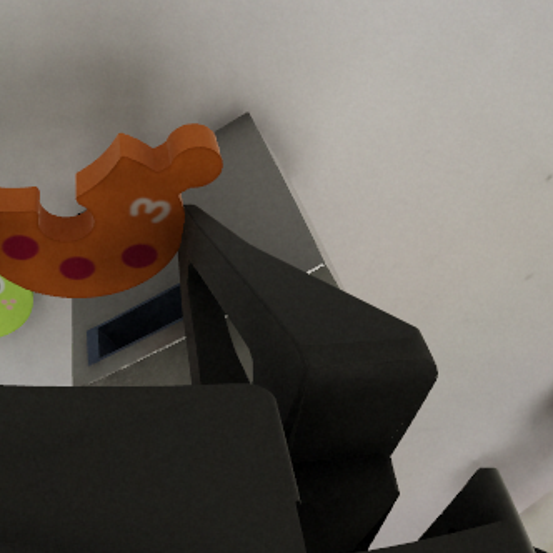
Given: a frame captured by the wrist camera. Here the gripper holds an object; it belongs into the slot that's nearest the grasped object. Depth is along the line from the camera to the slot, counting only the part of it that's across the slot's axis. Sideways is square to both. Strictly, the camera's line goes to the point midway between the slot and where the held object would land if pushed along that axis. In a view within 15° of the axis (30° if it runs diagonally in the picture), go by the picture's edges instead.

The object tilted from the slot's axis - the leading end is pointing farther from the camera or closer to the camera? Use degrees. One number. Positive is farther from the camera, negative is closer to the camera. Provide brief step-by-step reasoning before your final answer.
If it were straight, the object would be seen about 53° from end-on
It's seen about 47° from end-on
Its back end leans 53 - 47 = 6° closer to the camera, so its leading end points farther from the camera
=> 6

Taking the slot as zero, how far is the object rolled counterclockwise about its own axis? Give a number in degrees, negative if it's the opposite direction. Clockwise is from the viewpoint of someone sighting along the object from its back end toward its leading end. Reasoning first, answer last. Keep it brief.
Across its leading end, its midline runs from (107, 286) to (162, 261)
Matched to the slot, that would run from (107, 288) to (162, 259)
So it's rolled about 5° clockwise
=> -5

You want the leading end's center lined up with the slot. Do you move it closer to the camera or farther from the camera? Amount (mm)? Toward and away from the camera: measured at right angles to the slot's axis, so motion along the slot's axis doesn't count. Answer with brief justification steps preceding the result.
Leading end at (134, 274), slot at (166, 308)
Gap along the axis ≈ 16.1 mm
Pushed straight in, it lands at (166, 309)
Its miss has a component of 0.3 px closer to the camera
Scale that way ≈ 2.39 px/mm
Offset = 0.3 / 2.39 = 0.1 mm
=> 0.1 mm farther

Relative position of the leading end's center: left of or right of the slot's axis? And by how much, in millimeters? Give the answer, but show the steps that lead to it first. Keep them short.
Leading end at (134, 274), slot at (166, 308)
Gap along the axis ≈ 16.1 mm
Pushed straight in, it lands at (166, 309)
Its miss has a component of 1.0 px left
Scale that way ≈ 3.69 px/mm
Offset = 1.0 / 3.69 = 0.3 mm
=> 0.3 mm left
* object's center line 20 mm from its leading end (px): (89, 231)
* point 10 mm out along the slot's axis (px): (147, 287)
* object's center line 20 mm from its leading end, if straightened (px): (88, 225)
